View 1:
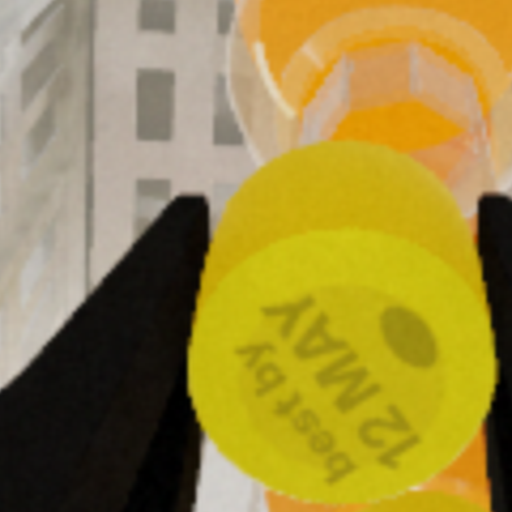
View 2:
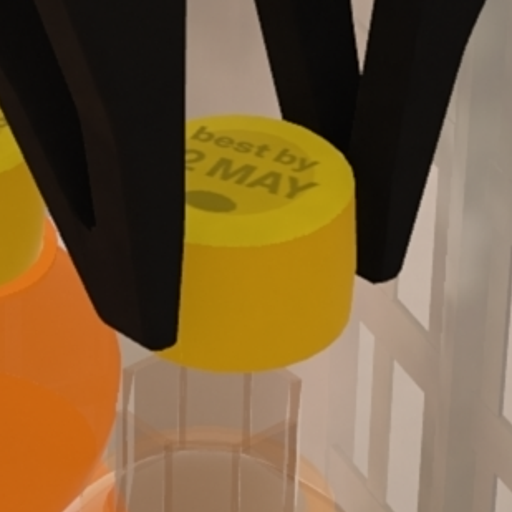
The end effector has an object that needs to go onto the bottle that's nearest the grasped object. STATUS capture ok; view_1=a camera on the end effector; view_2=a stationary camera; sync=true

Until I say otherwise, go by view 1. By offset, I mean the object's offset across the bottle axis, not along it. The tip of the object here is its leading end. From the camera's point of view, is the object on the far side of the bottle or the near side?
The far side

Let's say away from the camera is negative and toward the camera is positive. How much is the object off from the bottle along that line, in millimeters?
-4.9 mm

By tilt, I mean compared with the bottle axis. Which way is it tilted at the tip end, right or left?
left

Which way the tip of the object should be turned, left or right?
It should be turned to the right.

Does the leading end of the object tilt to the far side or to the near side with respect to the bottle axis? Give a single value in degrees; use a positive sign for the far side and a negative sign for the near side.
0

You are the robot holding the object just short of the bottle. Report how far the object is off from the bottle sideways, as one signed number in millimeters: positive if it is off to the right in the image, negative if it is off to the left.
-6.1 mm

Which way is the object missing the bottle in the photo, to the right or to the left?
It's missing it to the left.
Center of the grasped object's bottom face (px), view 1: [342, 262]
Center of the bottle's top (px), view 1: [398, 183]
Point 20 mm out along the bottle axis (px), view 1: [403, 285]
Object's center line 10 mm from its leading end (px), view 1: [342, 318]
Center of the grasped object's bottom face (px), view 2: [235, 305]
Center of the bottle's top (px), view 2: [209, 395]
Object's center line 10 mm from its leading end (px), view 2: [235, 235]
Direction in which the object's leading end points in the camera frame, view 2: [-0.01, 0.81, 0.59]
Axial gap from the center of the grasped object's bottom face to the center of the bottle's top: 8.1 mm
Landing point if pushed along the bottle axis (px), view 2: [234, 361]
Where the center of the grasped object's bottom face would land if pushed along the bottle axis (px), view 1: [344, 222]

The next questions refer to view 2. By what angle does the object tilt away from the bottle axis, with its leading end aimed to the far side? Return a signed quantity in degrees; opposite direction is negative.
1

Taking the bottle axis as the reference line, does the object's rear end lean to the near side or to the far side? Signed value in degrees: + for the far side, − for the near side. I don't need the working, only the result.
-1
